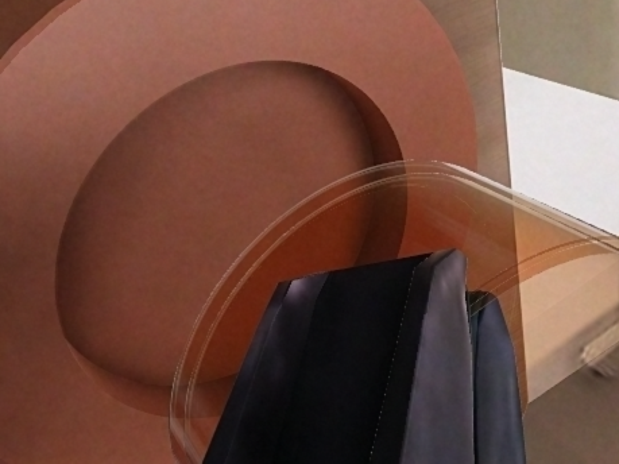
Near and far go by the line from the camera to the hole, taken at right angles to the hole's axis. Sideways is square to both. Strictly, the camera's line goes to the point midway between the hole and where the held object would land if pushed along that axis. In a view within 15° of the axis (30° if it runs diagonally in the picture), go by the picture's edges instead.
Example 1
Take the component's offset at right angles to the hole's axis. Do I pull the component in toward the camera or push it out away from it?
Pull it in toward the camera, 7.7 mm.
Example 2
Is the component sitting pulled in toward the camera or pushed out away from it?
Pushed out away from the camera, 7.7 mm.
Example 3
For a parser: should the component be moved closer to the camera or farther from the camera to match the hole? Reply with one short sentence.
It should be moved closer to the camera.
